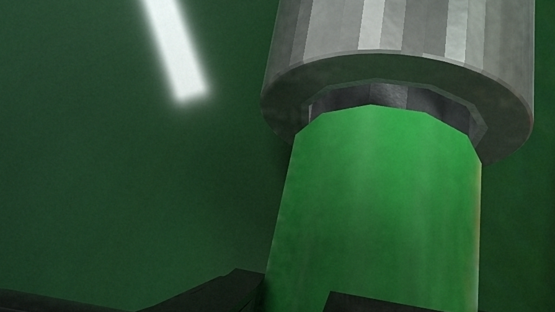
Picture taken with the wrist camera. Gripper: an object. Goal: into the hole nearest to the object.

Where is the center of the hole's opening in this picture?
[390, 126]
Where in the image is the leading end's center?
[384, 160]
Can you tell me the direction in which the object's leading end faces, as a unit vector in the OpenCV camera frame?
[0.17, -0.85, 0.49]
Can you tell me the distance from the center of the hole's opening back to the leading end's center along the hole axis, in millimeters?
15.8
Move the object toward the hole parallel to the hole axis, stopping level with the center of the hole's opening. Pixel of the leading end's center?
[390, 106]
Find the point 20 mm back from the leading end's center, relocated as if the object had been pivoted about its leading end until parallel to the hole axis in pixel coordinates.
[375, 236]
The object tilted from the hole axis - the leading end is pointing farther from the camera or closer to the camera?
farther
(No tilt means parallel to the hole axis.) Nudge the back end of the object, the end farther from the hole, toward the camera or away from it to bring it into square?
Away from it
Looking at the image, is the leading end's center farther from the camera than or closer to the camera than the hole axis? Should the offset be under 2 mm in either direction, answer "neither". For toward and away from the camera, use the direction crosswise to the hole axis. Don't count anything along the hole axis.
closer
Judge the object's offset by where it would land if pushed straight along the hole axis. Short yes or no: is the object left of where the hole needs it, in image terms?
Yes
